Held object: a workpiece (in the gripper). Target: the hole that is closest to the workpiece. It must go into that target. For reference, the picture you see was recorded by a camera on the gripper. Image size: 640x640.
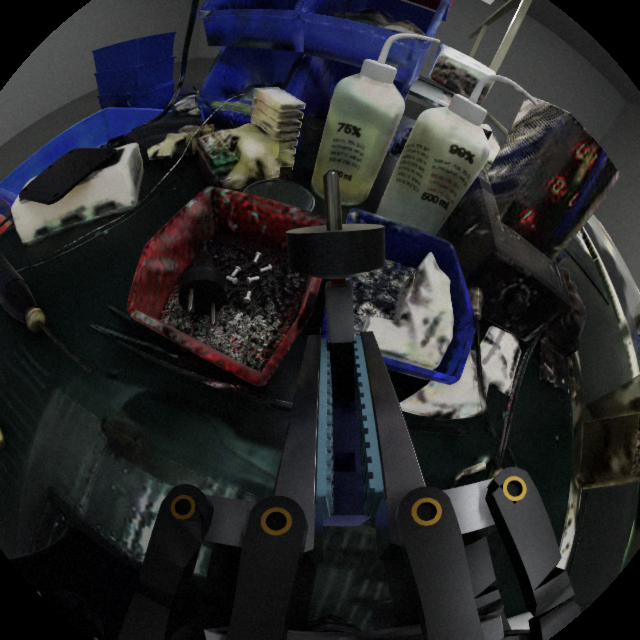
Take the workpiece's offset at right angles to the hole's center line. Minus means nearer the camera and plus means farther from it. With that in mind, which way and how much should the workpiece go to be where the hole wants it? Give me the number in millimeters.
+2 mm
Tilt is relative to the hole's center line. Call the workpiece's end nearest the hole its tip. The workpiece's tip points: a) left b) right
b
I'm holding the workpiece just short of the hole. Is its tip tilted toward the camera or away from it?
Toward the camera.
